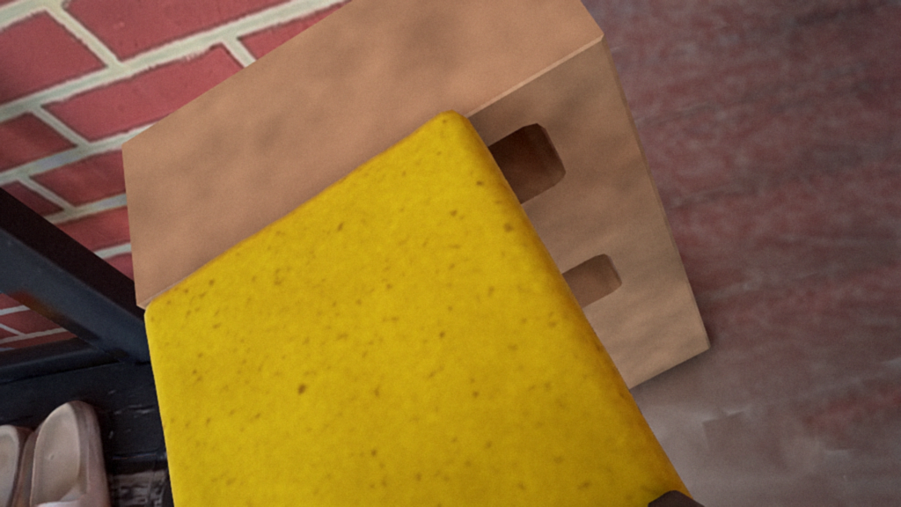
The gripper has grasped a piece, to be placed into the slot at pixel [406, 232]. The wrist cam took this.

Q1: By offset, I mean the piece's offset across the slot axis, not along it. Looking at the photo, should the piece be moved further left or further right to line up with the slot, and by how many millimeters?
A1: Further right, 16.9 mm
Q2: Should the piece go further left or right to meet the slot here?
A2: right
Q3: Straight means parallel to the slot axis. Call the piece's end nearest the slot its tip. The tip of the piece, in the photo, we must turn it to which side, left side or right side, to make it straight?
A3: right
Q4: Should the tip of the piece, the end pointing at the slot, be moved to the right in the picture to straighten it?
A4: Yes
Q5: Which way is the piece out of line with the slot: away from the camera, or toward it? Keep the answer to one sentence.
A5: It is out of line toward the camera.
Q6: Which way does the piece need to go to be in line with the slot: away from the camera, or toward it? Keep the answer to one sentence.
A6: It needs to go away from the camera.
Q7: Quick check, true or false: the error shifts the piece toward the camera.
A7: True
